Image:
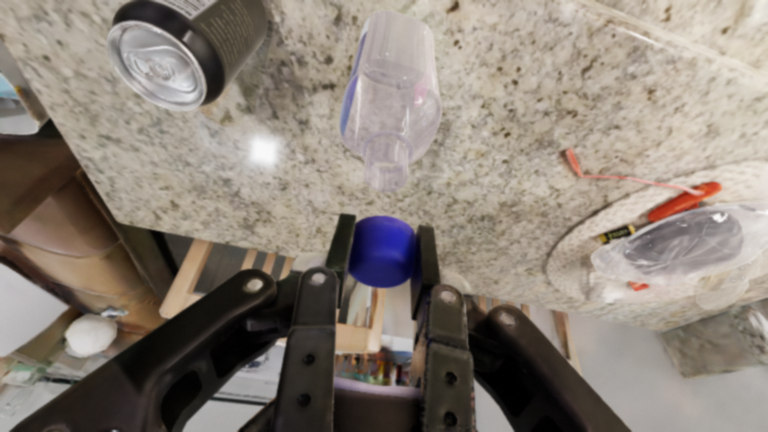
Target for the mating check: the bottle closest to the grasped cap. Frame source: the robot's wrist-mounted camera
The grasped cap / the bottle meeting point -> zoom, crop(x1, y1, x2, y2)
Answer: crop(300, 100, 500, 300)
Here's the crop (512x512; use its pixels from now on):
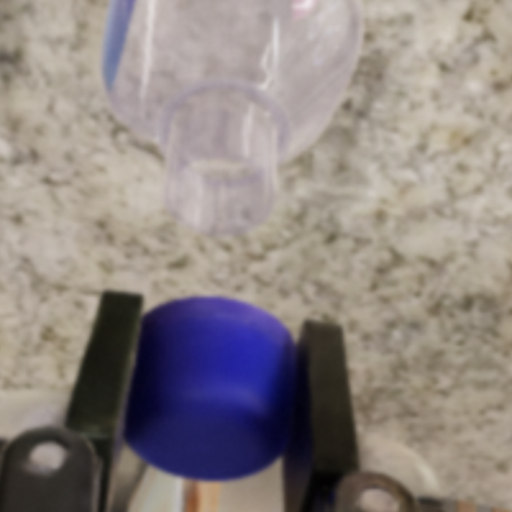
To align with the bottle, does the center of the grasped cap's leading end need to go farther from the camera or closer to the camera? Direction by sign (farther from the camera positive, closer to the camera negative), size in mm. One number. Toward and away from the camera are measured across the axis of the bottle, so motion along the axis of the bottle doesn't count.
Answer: 2
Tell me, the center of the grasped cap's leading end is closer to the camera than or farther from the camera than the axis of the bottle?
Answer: closer
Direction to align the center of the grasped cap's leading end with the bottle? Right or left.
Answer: left
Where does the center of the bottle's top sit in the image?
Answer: [218, 196]
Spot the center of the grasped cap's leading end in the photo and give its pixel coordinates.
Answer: [212, 350]
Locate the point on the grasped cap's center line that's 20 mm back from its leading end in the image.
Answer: [203, 446]
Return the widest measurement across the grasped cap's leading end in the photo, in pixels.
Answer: 167 px
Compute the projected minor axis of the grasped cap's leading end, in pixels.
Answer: 101 px
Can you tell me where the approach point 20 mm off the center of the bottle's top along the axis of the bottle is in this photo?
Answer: [213, 262]
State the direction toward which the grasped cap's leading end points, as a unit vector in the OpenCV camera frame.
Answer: [0.08, -0.75, 0.65]
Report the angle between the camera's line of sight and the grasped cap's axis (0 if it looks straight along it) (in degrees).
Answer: 53°
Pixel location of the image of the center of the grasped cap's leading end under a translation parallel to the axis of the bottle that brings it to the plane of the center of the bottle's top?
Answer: [224, 191]
